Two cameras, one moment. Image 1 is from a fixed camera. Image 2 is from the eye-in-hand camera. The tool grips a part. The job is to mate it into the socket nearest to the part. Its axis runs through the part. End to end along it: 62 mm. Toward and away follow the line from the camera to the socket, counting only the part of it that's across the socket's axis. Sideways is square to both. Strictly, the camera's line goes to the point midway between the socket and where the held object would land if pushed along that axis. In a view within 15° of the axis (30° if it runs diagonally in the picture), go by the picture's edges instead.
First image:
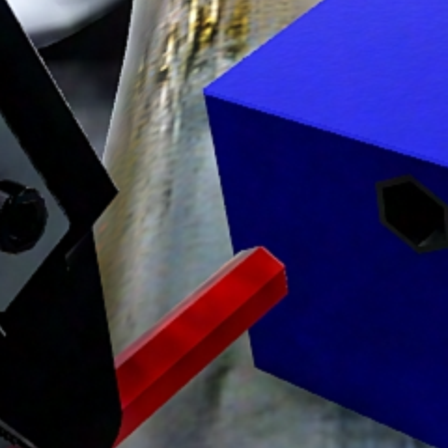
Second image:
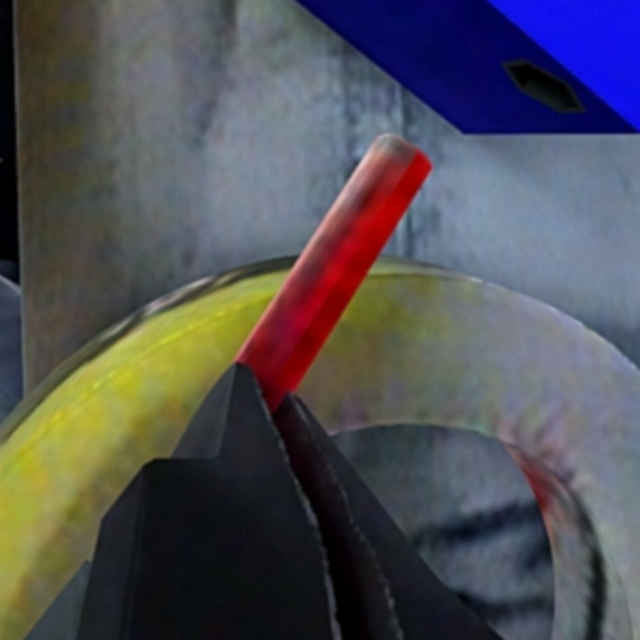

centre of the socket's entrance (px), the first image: (414, 214)
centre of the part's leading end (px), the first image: (267, 269)
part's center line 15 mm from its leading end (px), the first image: (180, 345)
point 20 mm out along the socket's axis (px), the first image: (305, 314)
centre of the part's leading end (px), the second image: (407, 147)
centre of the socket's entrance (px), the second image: (542, 87)
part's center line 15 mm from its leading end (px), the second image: (332, 266)
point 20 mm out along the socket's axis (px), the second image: (449, 234)
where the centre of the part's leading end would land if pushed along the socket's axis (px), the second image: (479, 38)
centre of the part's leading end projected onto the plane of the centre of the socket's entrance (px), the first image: (347, 199)

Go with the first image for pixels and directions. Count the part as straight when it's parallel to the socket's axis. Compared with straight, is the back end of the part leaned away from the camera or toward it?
Toward the camera

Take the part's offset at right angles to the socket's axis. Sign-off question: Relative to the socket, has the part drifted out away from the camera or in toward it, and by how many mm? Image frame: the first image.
Out away from the camera, 6.8 mm
